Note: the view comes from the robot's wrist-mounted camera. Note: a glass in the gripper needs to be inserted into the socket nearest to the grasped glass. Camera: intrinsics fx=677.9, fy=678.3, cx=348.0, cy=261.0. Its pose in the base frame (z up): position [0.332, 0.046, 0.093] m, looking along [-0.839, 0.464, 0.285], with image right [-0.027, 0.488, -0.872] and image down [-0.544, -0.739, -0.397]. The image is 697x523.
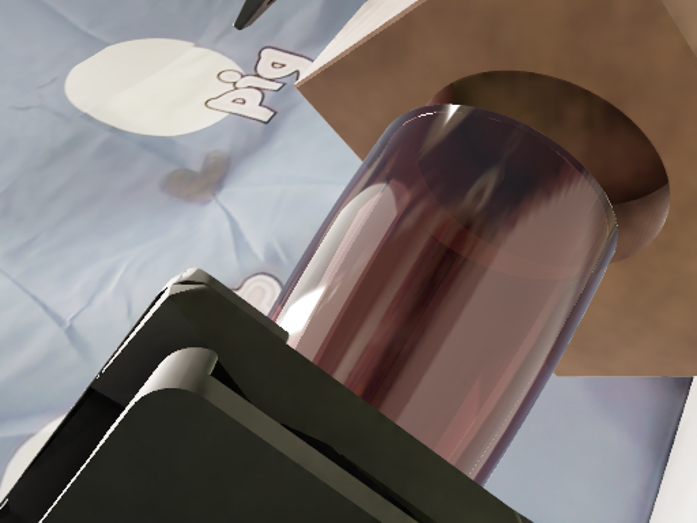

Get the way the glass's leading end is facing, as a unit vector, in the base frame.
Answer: [0.05, 1.00, -0.03]
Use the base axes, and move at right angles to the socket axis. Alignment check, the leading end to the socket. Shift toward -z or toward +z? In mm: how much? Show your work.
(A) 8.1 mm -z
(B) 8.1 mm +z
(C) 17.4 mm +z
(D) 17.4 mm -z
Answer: Move to the right ≈ 7.7 mm, along [-0.15, 0.00, -0.99]
Move away from the viewer ≈ -3.3 mm, along [-0.99, -0.01, 0.15]
z: 7.7 × -0.99 + -3.3 × 0.15 = -8.1 mm
So: A
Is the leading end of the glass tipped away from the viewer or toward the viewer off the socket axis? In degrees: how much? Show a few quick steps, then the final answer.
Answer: If it were straight, the glass would be seen about 51° from end-on
It's seen about 55° from end-on
Its back end leans 55 - 51 = 4° away from the viewer, so its leading end points toward the viewer
So: 4° toward
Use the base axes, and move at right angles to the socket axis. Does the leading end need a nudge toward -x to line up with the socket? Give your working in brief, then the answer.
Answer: Move to the right ≈ 7.7 mm, along [-0.15, 0.00, -0.99]
Move away from the viewer ≈ -3.3 mm, along [-0.99, -0.01, 0.15]
x: 7.7 × -0.15 + -3.3 × -0.99 = 2.1 mm
So: No
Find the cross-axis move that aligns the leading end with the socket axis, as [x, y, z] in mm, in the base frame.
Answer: [2.2, 0.0, -8.1]
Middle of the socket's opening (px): (531, 180)
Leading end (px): (489, 203)
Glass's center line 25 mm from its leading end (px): (451, 266)
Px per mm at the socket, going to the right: 3.3
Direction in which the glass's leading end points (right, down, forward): [0.51, -0.75, 0.41]
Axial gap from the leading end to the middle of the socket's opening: 12.5 mm
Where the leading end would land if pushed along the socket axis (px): (505, 175)
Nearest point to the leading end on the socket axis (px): (516, 208)
